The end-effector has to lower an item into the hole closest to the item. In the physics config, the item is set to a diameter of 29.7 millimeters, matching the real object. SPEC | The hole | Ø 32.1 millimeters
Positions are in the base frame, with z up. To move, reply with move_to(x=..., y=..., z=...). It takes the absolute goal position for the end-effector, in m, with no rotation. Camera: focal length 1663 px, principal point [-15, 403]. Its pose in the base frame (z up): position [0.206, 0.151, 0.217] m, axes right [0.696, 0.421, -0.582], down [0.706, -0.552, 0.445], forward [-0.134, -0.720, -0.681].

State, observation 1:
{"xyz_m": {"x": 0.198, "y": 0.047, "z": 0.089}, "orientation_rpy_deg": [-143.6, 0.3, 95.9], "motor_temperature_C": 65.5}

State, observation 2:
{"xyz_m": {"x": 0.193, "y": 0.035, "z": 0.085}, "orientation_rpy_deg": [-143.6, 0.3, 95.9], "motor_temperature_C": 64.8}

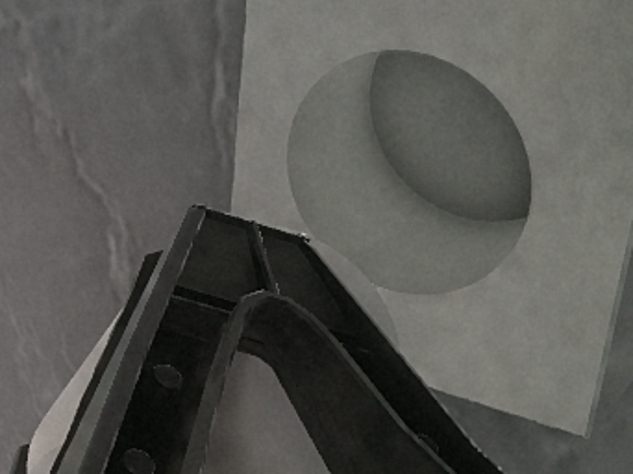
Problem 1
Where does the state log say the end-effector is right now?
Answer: {"x": 0.193, "y": 0.035, "z": 0.085}
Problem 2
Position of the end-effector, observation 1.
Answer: {"x": 0.198, "y": 0.047, "z": 0.089}
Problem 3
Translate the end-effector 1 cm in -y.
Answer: move_to(x=0.193, y=0.025, z=0.085)
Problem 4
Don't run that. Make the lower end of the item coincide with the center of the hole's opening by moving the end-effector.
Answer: move_to(x=0.190, y=0.039, z=0.049)
